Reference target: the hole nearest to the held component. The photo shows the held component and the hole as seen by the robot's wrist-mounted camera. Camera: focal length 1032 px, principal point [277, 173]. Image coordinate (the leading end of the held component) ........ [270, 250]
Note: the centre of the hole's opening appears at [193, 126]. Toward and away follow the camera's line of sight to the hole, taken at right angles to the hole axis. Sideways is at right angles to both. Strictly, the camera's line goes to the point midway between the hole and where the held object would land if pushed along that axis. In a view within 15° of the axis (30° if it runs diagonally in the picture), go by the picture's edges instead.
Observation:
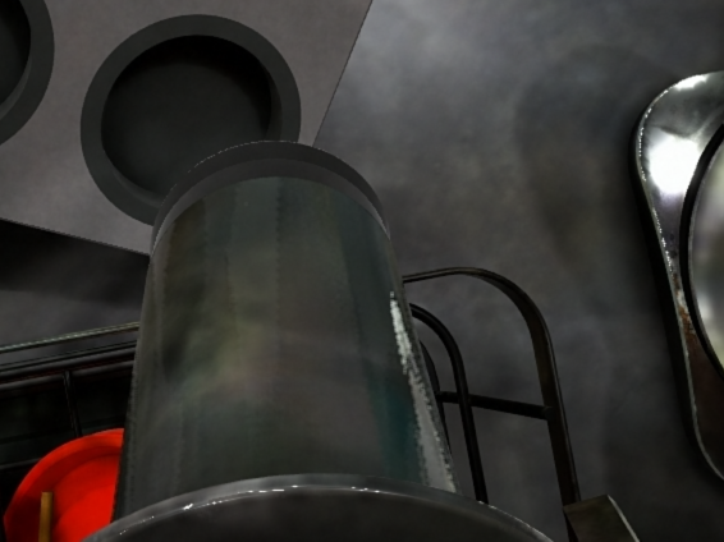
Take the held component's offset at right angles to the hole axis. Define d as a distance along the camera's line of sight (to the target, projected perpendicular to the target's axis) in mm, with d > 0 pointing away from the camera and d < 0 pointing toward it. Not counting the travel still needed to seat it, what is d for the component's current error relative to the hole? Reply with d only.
3

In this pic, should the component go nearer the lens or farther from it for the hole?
Nearer

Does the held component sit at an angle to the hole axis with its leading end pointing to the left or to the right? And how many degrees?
13° right

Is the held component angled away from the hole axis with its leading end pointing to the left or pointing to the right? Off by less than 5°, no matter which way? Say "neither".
right

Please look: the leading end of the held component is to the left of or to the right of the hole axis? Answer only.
right
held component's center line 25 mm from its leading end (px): [274, 310]
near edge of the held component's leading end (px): [214, 151]
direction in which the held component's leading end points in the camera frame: [-0.04, -0.43, 0.90]
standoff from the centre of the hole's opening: 8.4 cm
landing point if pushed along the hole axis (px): [201, 133]
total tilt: 13°
